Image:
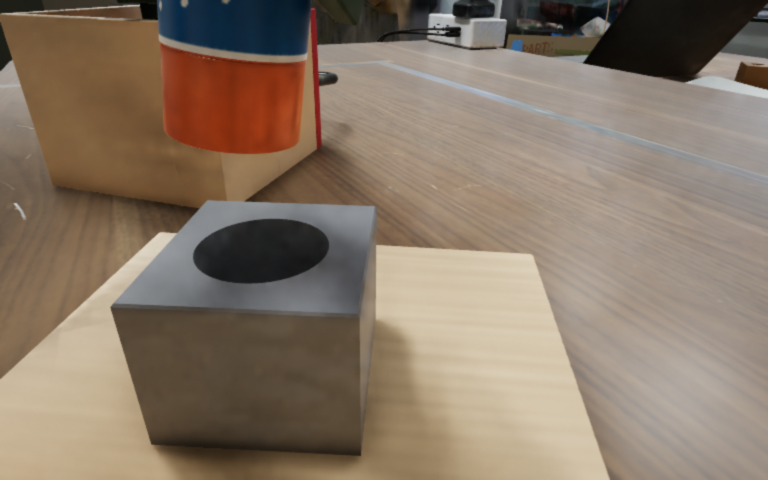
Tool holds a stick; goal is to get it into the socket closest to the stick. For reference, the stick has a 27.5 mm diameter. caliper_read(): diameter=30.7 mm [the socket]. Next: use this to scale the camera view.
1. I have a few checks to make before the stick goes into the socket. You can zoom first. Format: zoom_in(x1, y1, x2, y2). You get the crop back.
zoom_in(70, 0, 470, 400)
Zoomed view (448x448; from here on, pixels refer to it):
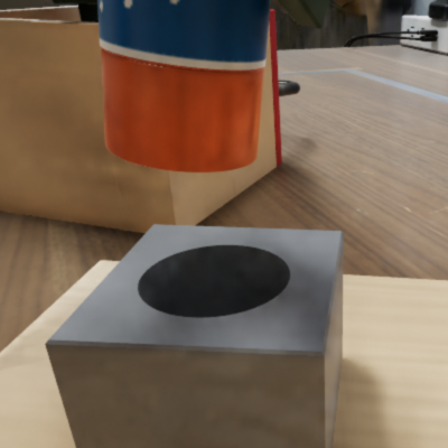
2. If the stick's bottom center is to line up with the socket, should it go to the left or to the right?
right
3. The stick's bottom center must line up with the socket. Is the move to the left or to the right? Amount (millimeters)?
3.1 mm right
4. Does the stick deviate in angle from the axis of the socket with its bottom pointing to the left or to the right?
left
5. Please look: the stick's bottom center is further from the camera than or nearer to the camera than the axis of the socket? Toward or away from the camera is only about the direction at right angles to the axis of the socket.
further
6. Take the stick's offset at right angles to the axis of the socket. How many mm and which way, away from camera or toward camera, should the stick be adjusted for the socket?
3.0 mm toward the camera.
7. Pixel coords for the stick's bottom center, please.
[184, 149]
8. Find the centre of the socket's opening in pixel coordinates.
[216, 277]
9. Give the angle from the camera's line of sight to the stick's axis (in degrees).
74
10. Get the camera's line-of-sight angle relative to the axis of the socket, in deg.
62
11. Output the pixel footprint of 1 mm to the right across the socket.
5.0
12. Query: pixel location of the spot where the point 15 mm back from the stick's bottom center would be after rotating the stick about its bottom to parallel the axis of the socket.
[173, 65]
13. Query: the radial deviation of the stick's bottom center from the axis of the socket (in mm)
4.3
